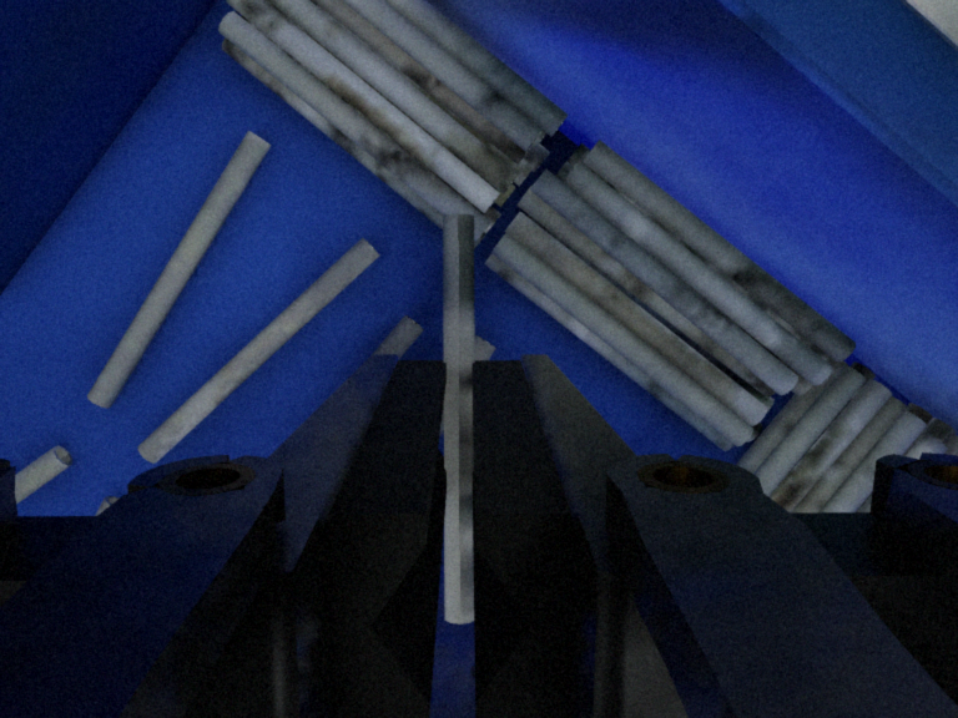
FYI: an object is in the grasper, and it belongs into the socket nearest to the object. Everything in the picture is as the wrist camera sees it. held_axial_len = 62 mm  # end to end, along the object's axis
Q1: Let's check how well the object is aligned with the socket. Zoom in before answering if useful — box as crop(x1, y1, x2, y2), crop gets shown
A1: crop(390, 428, 680, 718)
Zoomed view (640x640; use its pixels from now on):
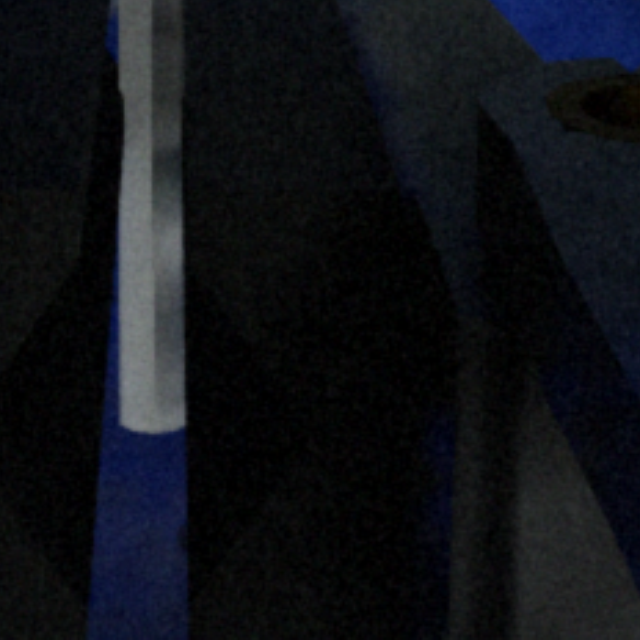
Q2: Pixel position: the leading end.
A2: (154, 420)
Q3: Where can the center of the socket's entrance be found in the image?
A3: (229, 535)
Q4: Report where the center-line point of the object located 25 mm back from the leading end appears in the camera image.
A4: (151, 66)
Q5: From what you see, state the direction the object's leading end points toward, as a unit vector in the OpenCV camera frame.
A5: [0.01, 1.00, 0.03]
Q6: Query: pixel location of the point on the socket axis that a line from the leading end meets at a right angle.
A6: (226, 444)
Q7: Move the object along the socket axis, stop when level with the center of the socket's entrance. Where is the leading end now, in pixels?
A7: (157, 507)
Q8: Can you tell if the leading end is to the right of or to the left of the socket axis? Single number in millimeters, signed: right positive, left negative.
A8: -4.9
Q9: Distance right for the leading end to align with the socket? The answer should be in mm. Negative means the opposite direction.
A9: 4.9
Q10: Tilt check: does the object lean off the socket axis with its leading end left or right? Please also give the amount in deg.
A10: left, 1 degree
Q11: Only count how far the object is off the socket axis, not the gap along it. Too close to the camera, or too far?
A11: Too far.
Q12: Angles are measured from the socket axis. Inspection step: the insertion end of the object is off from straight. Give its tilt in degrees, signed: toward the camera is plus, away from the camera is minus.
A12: 4°
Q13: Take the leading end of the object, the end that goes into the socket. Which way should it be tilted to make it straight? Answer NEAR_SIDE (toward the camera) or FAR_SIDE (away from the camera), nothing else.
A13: FAR_SIDE
